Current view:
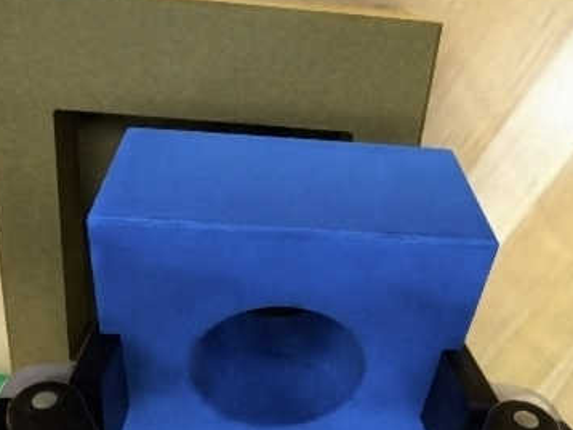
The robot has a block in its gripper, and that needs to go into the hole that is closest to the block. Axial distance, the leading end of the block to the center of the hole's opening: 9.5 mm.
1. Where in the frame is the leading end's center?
[279, 265]

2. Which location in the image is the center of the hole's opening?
[201, 255]

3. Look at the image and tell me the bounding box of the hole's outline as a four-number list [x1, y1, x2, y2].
[52, 108, 354, 373]

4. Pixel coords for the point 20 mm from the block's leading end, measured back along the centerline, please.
[280, 317]

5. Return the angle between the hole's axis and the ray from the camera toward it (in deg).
26 degrees

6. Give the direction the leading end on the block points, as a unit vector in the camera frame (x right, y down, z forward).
[-0.02, -0.60, 0.80]

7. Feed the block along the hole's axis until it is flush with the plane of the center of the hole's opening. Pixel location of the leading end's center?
[278, 250]

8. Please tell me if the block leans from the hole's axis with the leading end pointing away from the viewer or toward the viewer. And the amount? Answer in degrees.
Toward, 12 degrees

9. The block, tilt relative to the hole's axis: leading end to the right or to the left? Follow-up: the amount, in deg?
0 degrees

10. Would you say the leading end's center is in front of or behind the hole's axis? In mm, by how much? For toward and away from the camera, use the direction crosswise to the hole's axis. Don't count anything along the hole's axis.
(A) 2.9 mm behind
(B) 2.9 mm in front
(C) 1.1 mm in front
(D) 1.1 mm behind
B

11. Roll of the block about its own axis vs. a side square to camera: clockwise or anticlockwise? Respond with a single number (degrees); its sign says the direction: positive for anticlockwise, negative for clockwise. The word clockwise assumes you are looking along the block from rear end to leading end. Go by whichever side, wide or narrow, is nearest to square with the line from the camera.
-6
